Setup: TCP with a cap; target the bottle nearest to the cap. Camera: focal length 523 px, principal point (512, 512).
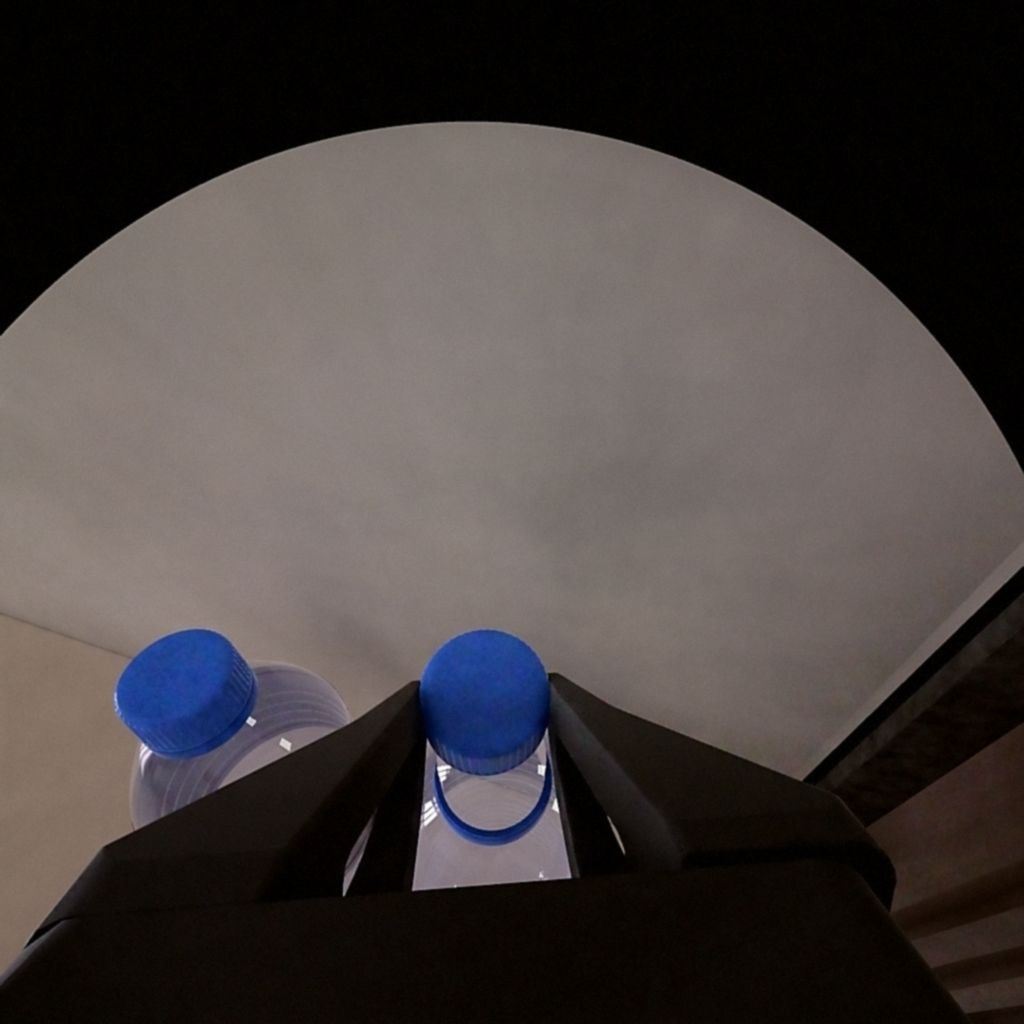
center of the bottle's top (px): (491, 754)
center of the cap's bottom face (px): (486, 707)
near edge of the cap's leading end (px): (490, 776)
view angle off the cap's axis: 19°
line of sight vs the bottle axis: 22°
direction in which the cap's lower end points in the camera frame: [-0.01, 0.63, 0.77]
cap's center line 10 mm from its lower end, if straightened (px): (484, 686)
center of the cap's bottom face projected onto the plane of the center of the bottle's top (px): (487, 723)
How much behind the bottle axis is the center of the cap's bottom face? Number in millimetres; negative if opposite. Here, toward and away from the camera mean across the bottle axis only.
+7.6
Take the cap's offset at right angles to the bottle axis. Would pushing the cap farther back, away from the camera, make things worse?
Yes
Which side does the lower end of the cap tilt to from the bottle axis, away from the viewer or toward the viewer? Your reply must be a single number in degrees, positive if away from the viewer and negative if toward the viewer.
+7
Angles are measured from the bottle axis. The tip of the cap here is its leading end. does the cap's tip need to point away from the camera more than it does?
no
